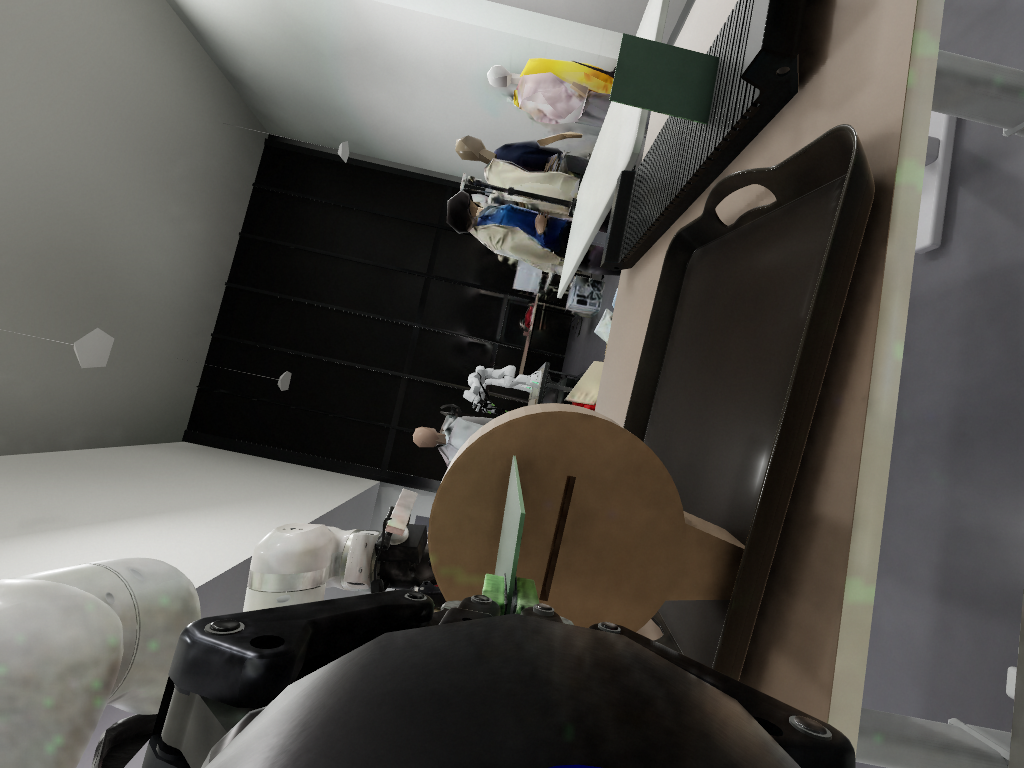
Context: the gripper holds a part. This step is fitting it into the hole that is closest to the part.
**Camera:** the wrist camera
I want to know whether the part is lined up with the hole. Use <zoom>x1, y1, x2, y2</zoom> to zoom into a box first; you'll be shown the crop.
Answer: <zoom>350, 330, 670, 650</zoom>
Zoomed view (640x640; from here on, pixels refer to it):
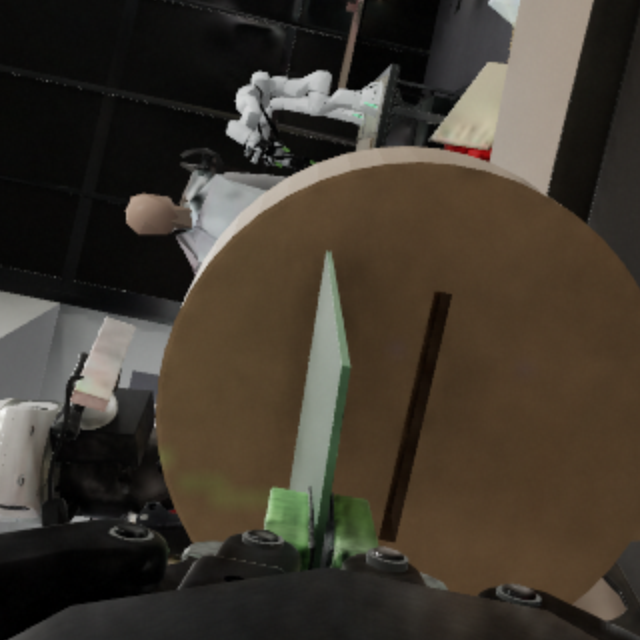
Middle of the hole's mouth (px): (414, 418)
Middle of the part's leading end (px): (308, 381)
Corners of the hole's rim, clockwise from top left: (434, 290), (452, 294), (395, 542), (378, 539)
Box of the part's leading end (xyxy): [285, 251, 331, 513]
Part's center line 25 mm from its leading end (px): (308, 410)
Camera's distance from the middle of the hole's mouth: 29.5 cm
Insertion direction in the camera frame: [-0.01, -0.09, 1.00]
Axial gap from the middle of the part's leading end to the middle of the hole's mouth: 12.2 mm
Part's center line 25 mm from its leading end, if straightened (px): (308, 419)
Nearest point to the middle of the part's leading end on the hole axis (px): (419, 436)
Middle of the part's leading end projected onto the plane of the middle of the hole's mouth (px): (308, 366)
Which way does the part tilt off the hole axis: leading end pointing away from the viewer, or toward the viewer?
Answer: Away
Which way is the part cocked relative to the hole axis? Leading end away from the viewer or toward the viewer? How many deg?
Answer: 6° away
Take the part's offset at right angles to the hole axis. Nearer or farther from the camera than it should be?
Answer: nearer
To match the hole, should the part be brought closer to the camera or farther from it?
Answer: Farther
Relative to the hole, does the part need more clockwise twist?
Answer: Yes.
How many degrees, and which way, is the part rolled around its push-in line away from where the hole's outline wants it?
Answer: 3° counterclockwise.
